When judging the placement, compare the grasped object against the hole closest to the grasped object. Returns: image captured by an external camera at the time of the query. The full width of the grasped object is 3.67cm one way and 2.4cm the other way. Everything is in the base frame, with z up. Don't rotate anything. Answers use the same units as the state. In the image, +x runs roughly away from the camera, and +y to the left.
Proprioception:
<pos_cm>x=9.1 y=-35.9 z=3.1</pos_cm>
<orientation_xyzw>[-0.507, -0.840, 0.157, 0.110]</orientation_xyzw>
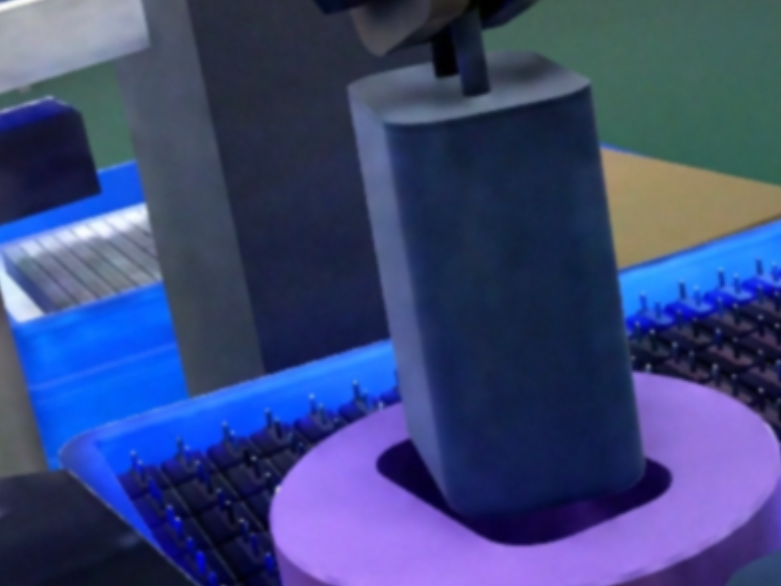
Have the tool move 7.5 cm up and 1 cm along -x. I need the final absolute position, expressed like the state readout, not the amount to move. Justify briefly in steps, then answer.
Now at x=9.1 y=-35.9 z=3.1
Move by x=-1.0 y=0.0 z=7.5
x: 9.1 - 1.0 = 8.1
y: -35.9 + 0.0 = -35.9
z: 3.1 + 7.5 = 10.6
=> x=8.1 y=-35.9 z=10.6
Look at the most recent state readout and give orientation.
[-0.507, -0.840, 0.157, 0.110]
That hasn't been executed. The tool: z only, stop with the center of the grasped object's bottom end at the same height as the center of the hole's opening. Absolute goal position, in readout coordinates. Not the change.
x=9.1 y=-35.9 z=3.0
